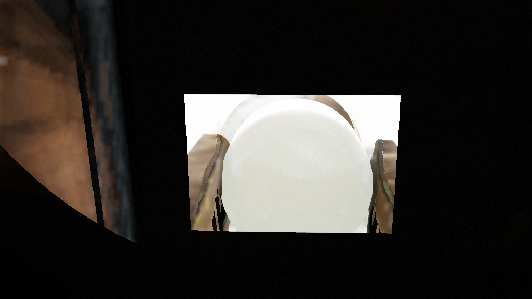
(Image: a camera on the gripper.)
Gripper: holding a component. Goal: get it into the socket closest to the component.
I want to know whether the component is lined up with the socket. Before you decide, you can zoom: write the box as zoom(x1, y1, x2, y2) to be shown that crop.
zoom(150, 0, 440, 290)
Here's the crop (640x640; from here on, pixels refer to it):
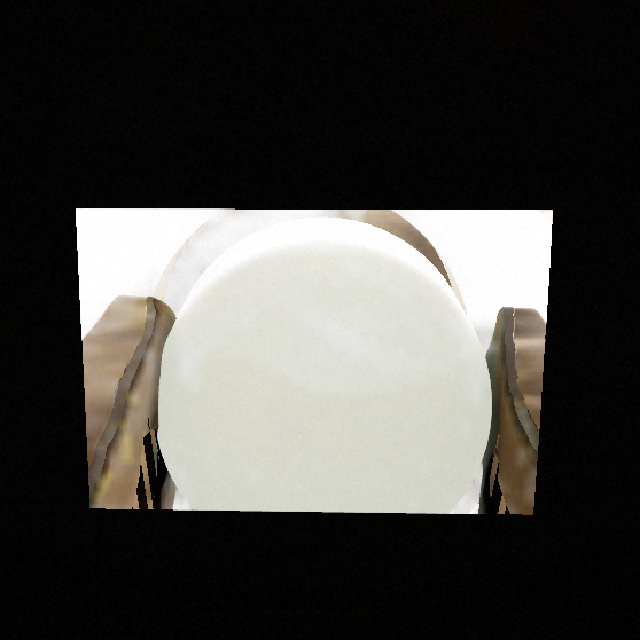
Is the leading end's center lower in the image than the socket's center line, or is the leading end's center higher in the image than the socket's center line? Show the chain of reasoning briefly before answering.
Leading end at (320, 367), socket at (306, 350)
Gap along the axis ≈ 1.8 mm
Pushed straight in, it lands at (320, 364)
Its miss has a component of 14.5 px toward the bottom of the picture
Scale that way ≈ 8.62 px/mm
Offset = 14.5 / 8.62 = 1.7 mm
Final answer: lower
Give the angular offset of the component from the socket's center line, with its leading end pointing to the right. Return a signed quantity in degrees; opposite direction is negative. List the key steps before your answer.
Leading end at (320, 367)
20 mm back along its center line: (321, 408)
If it were straight, that would be at (319, 406)
The difference has a component of 2.3 px to the right
At about 10.25 px/mm, that's 2.3 / 10.25 = 0.2 mm
Its tail end leans asin(0.2 / 20) = 1° that way, so its leading end points to the left
Final answer: -1
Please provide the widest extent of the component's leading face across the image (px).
303
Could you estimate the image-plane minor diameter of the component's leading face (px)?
294
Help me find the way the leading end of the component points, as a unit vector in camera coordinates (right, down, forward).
[0.04, -0.17, 0.98]
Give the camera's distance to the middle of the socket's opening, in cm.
15.0 cm
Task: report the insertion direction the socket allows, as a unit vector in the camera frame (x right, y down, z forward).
[0.05, -0.16, 0.99]
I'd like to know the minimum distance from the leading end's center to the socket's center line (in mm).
2.4
